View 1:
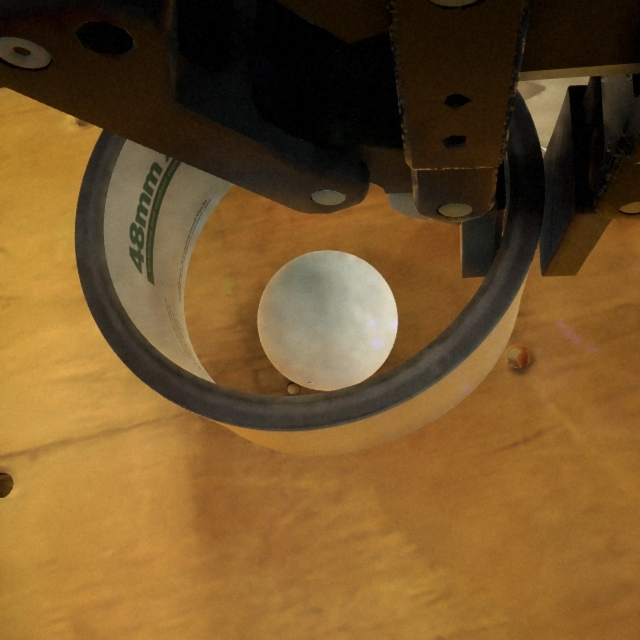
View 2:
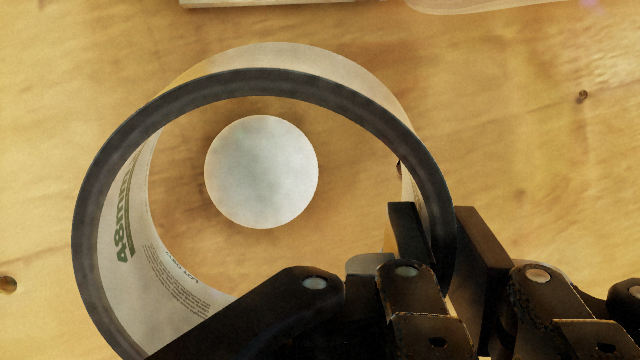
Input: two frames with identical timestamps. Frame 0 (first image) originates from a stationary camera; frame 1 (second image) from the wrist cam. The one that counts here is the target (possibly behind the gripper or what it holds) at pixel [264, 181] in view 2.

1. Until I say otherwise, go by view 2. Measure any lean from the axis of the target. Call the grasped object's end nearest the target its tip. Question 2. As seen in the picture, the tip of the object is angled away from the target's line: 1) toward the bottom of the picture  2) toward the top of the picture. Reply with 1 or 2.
2
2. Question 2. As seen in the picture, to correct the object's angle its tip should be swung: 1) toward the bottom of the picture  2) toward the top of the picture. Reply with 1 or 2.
1
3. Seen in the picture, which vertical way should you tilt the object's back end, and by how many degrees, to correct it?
Up, 8°
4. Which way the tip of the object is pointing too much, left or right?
It points too much to the right.
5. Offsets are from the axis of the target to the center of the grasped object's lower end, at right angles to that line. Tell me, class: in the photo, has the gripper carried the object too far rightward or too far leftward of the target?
It has carried it too far rightward.
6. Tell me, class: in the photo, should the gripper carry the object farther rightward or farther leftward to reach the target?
It should carry it farther leftward.
